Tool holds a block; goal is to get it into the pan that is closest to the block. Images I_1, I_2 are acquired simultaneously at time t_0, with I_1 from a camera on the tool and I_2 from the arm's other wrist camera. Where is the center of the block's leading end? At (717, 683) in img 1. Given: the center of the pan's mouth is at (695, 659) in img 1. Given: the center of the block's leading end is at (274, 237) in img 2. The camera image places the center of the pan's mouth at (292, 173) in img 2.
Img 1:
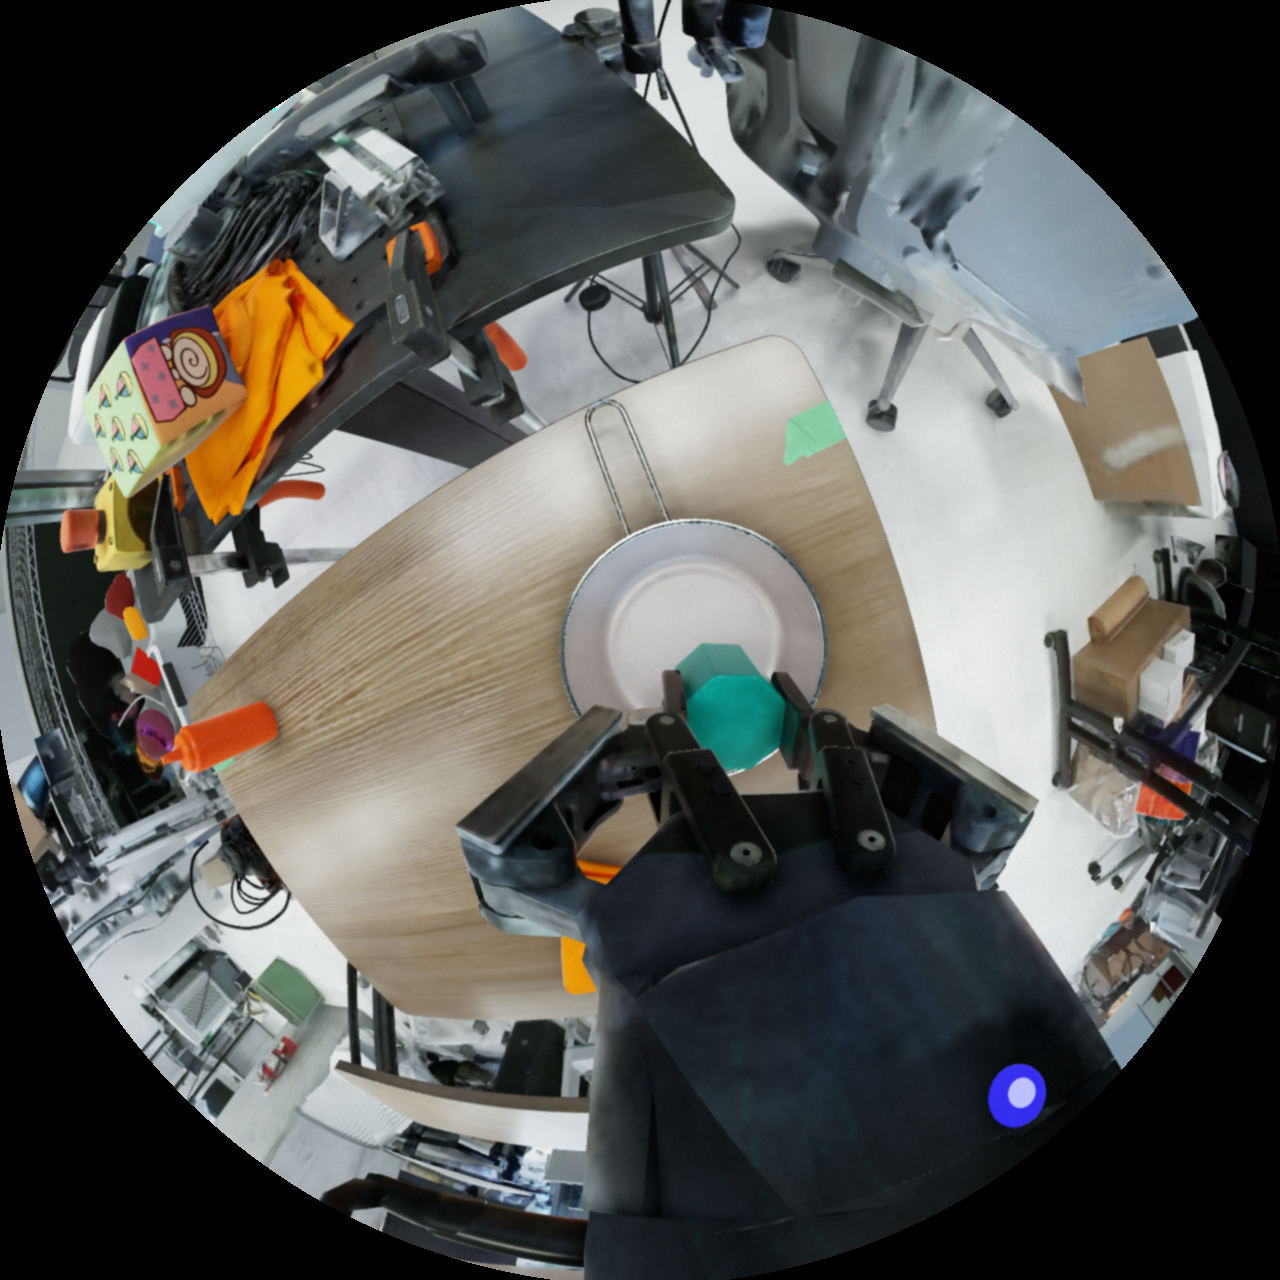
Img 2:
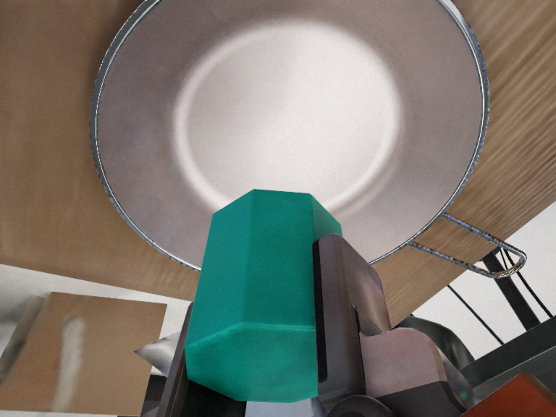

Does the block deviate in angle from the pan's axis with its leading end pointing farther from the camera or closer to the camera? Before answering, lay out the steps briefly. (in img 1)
Leading end at (717, 683)
30 mm back along its center line: (729, 712)
If it were straight, that would be at (724, 708)
The difference has a component of 5.5 px farther from the camera
At about 2.5 px/mm, that's 5.5 / 2.5 = 2.2 mm
Its tail end leans asin(2.2 / 30) = 4° that way, so its leading end points closer to the camera
Answer: Closer
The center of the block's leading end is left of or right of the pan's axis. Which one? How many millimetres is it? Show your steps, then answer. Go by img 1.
Leading end at (717, 683), pan at (695, 659)
Gap along the axis ≈ 28.9 mm
Pushed straight in, it lands at (711, 666)
Its miss has a component of 13.7 px right
Scale that way ≈ 2.02 px/mm
Offset = 13.7 / 2.02 = 6.8 mm
Answer: 6.8 mm right
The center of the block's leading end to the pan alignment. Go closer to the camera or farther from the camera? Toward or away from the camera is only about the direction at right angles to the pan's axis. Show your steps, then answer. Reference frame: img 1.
Img 1: leading end at (717, 683), pan at (695, 659)
Img 2: leading end at (274, 237), pan at (292, 173)
Let g be the gap along the axis, d the offset away from img 1's camera, and s the offset to the right in img 1
s ≈ 6.8 mm
In img 1 it looks 12.2 mm out along the axis: 0.25 g + 0.97 d - 0.06 s = 12.2
In img 2 it looks 18.2 mm out along the axis: 0.6 g - 0.56 d + 0.57 s = 18.2
Solving: g = 29.0 mm, d = 5.5 mm
Answer: Closer
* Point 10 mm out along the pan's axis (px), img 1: (696, 664)
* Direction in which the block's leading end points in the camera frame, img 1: [0.02, -0.26, 0.97]
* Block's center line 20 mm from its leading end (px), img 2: (273, 291)
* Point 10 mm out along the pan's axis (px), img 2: (295, 190)
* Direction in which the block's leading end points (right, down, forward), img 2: [0.01, -0.66, 0.75]
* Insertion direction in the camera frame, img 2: [-0.07, -0.67, 0.74]
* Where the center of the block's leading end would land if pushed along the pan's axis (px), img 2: (269, 179)
